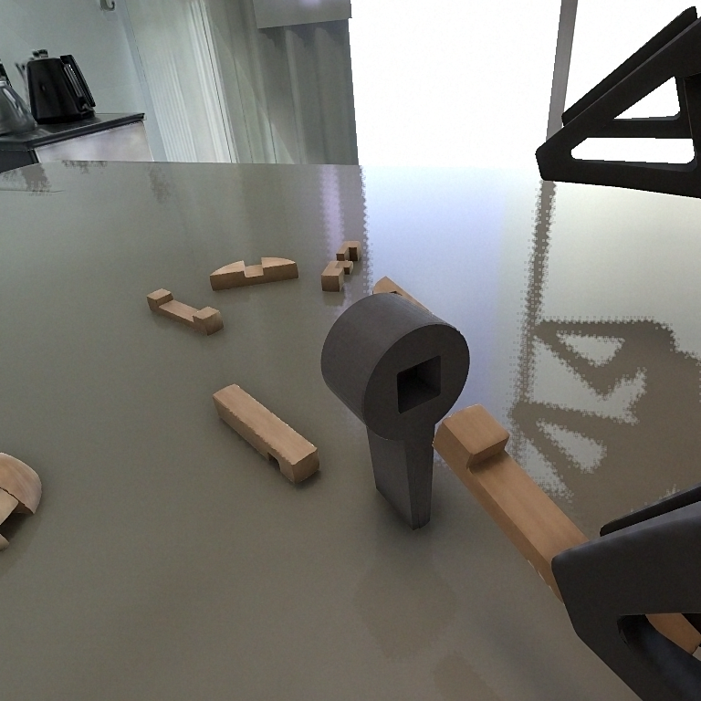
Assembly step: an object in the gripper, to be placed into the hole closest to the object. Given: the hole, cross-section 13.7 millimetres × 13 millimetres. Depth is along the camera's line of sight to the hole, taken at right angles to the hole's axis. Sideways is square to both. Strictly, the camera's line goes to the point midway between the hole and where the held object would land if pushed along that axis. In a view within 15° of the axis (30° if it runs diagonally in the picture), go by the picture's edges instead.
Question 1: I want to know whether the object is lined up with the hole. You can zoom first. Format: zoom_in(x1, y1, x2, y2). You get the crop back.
zoom_in(280, 250, 580, 550)
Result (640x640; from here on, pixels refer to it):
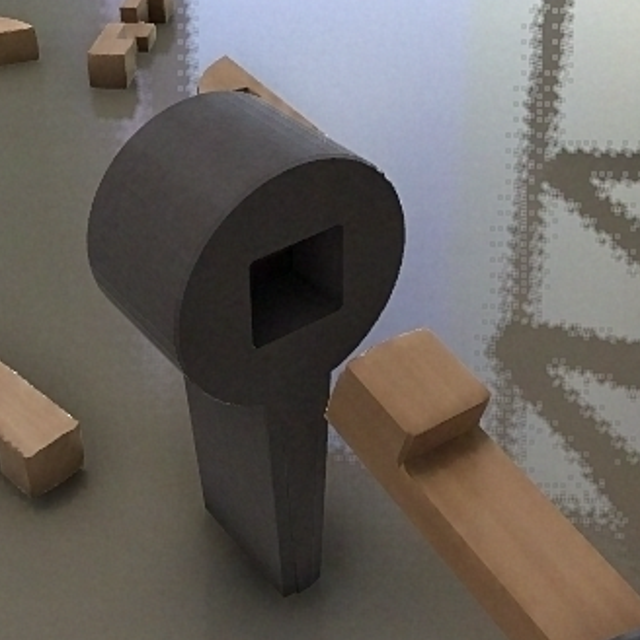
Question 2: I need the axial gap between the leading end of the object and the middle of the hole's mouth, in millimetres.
15.8 mm
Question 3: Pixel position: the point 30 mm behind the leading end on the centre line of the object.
x=573, y=593
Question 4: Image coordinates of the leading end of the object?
x=368, y=365
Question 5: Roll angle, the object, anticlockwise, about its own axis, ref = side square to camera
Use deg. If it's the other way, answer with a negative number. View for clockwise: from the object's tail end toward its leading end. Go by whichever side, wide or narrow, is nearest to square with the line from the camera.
-36
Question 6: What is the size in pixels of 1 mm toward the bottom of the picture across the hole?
8.3
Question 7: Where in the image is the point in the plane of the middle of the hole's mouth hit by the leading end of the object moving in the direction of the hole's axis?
x=281, y=295
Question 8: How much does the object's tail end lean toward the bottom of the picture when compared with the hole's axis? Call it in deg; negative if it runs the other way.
9
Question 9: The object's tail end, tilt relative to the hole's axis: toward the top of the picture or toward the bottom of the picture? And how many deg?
Down, 9°
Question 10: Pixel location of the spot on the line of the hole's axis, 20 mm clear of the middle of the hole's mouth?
x=412, y=376
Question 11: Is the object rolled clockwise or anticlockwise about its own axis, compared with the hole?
Clockwise
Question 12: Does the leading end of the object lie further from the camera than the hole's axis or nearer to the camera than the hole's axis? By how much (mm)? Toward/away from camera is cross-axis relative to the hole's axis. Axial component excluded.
Nearer, 1.5 mm
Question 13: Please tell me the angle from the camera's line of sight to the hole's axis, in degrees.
50°
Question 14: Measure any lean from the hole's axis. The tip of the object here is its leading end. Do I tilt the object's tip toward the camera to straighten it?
No.
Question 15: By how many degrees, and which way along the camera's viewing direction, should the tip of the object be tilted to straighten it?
11° away from the camera
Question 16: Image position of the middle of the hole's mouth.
x=297, y=287
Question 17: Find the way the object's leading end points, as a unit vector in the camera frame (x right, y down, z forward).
[-0.51, -0.62, 0.60]
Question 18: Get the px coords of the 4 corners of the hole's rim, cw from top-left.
x=248, y=263, x=343, y=222, x=342, y=308, x=253, y=350
